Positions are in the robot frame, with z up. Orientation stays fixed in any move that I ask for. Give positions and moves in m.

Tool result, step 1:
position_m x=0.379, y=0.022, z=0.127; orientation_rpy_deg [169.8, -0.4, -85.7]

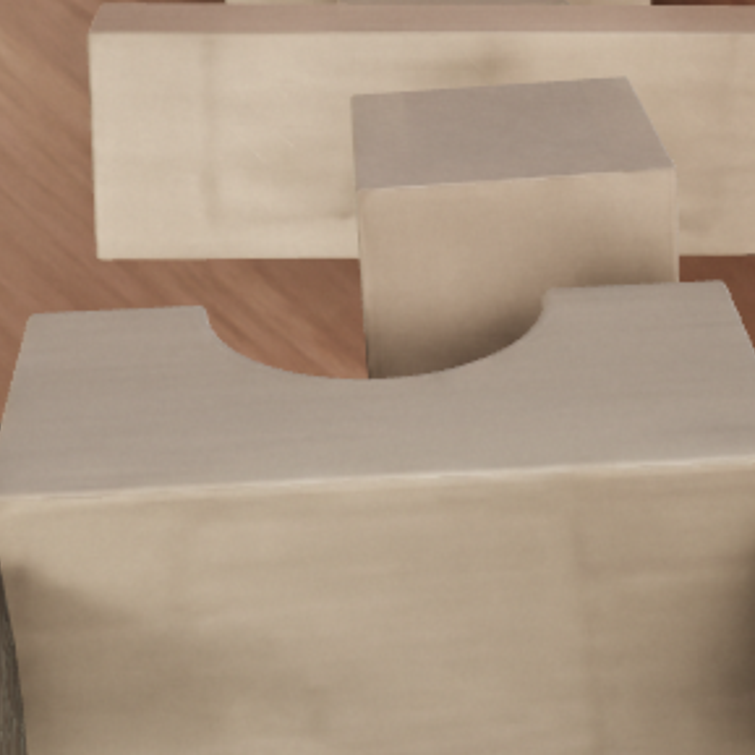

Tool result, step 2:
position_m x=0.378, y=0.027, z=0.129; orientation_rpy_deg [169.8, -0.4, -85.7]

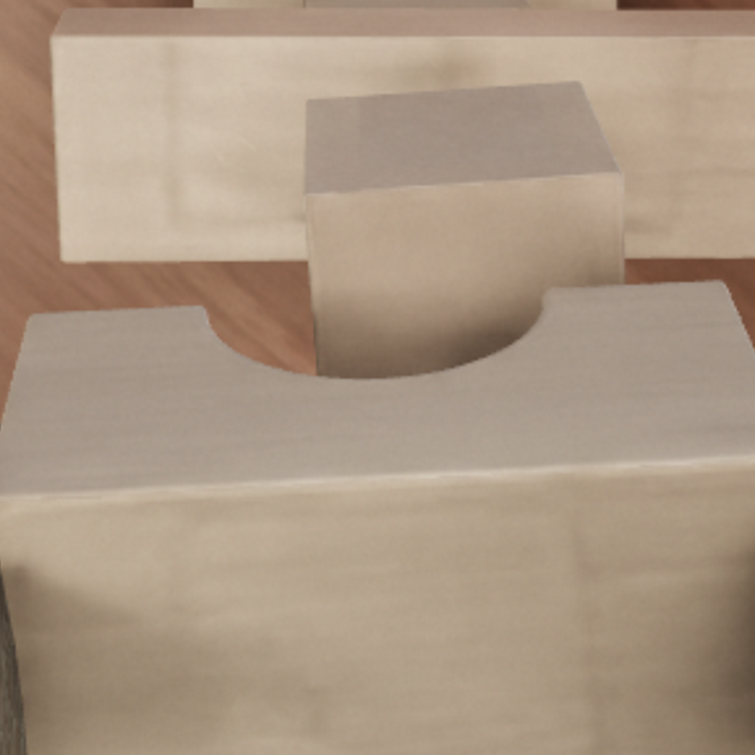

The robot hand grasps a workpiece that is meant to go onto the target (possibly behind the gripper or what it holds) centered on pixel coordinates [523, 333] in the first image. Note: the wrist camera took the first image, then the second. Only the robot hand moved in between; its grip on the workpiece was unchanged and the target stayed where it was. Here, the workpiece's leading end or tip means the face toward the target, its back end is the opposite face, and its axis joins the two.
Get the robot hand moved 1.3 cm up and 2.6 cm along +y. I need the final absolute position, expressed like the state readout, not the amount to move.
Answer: x=0.378, y=0.053, z=0.142
